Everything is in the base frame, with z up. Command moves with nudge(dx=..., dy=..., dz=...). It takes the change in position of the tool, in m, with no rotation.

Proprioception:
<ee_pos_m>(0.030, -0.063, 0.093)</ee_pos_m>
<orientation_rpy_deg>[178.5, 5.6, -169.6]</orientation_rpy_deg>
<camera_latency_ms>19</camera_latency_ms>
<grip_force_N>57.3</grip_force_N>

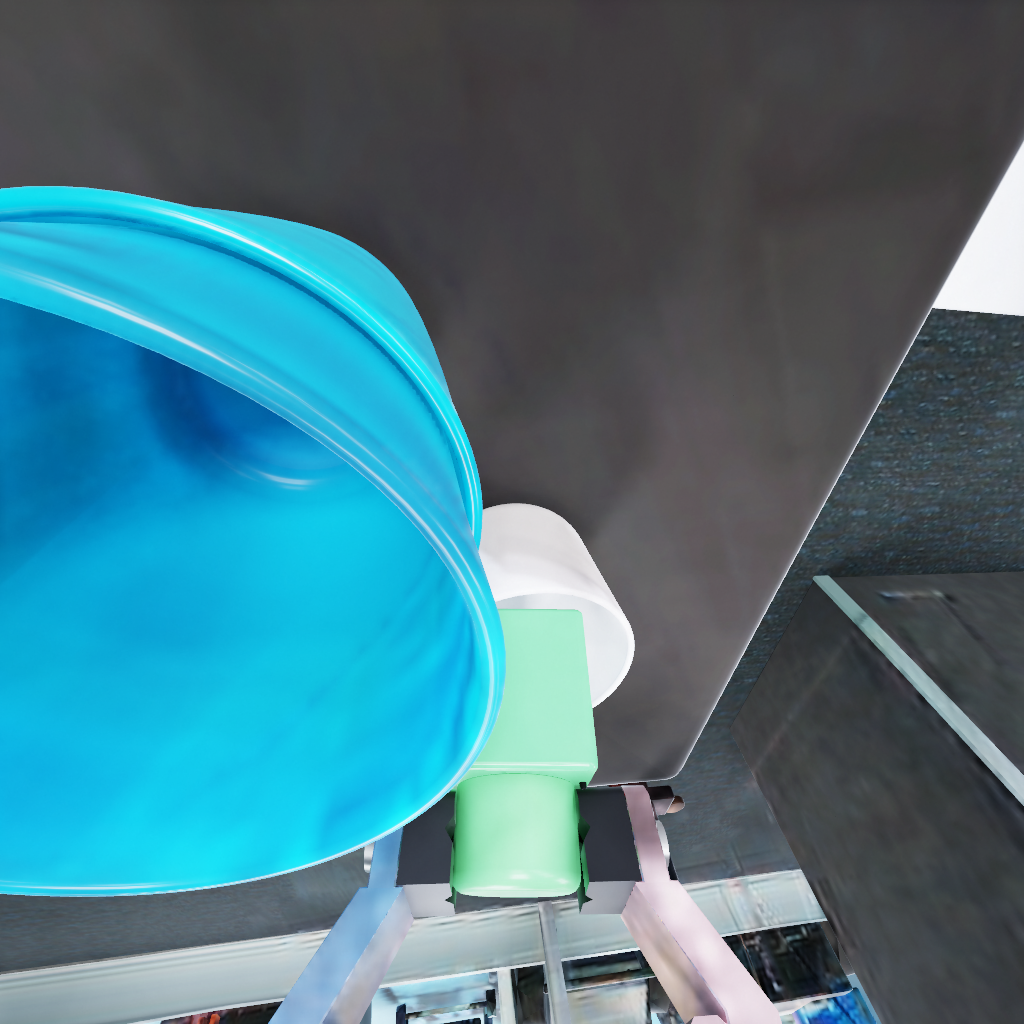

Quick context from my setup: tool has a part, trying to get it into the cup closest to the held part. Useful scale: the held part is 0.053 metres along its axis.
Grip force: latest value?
57.3 N

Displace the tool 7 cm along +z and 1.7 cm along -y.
nudge(dx=0.000, dy=-0.017, dz=0.070)
